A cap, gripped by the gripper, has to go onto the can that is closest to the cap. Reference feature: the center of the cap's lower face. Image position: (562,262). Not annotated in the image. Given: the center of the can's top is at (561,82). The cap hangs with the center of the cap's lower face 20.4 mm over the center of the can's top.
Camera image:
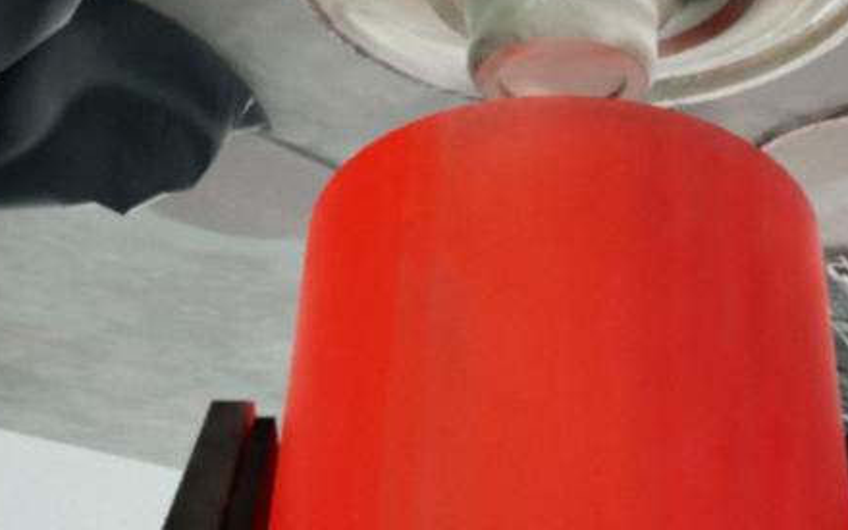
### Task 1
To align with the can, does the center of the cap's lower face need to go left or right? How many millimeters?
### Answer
Left, 0.2 mm

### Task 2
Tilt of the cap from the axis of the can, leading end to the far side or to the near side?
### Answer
Far side

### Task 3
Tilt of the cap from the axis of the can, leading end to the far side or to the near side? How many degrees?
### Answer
Far side, 13.3°

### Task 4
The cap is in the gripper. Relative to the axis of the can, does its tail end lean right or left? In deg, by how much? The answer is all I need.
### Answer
Left, 0.2°

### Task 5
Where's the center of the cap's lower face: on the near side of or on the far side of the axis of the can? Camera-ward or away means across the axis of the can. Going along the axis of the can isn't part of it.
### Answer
Far side

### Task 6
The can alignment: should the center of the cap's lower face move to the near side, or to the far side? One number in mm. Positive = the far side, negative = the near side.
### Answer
-3.9
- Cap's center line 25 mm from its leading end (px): (560,469)
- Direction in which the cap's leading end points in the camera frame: [0.04, -0.78, 0.63]
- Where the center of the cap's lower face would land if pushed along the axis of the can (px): (563,98)
